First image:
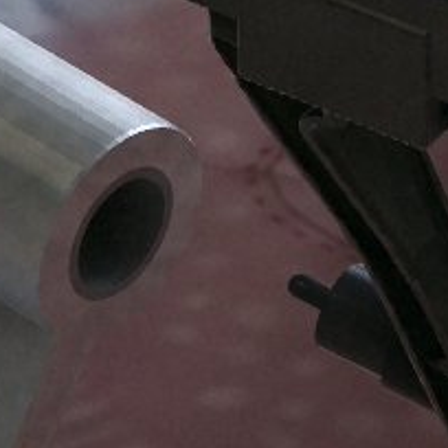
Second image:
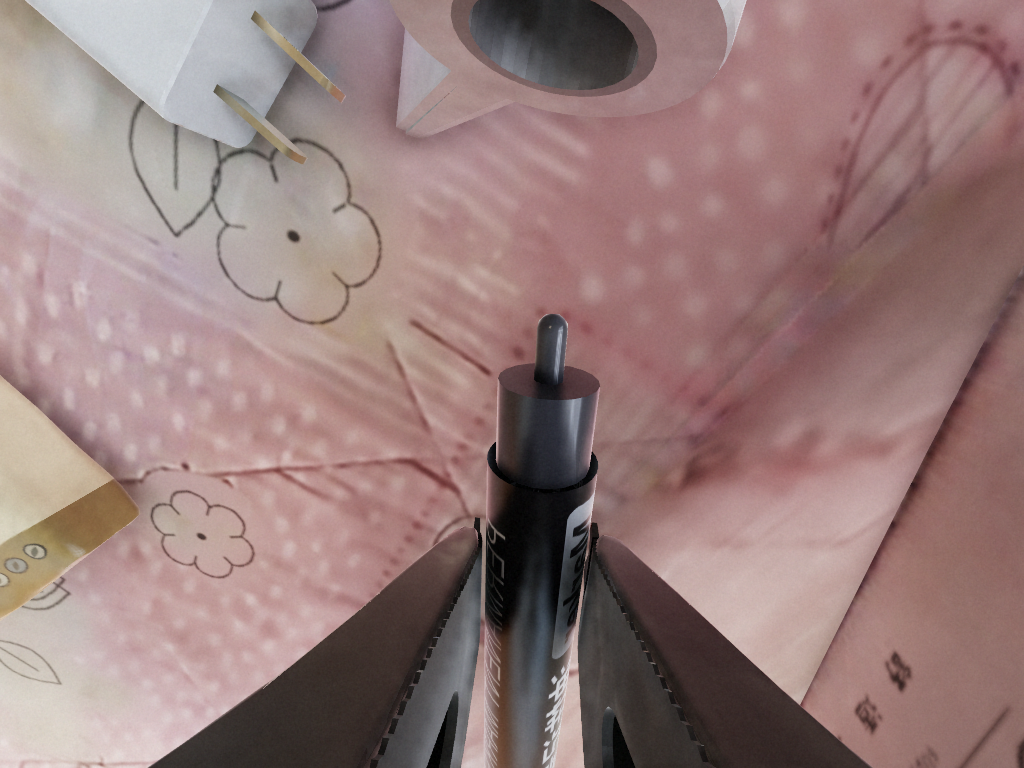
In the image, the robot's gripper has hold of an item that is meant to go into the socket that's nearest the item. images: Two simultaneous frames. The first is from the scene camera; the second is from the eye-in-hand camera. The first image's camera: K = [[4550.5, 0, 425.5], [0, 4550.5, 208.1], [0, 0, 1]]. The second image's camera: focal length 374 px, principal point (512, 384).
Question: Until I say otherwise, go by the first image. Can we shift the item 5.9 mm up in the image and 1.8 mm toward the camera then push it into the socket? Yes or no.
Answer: No. That move goes the wrong way. Tilt the item's rear end 4° down in the image and 9° toward the camera, pivoting on its leading end. Shift the item 5.9 mm down in the image and 1.8 mm toward the camera. Then guide it straight in.
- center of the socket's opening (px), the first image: (121, 234)
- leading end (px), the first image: (289, 280)
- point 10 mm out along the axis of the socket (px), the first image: (178, 268)
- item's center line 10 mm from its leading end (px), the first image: (355, 313)
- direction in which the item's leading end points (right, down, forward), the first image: [-0.85, -0.41, 0.34]
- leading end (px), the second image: (553, 313)
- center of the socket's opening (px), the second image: (552, 48)
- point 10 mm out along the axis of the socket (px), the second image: (530, 165)
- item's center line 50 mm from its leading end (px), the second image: (529, 630)
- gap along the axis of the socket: 23.8 mm
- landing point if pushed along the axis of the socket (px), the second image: (617, 46)
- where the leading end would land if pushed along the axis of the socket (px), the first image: (152, 198)
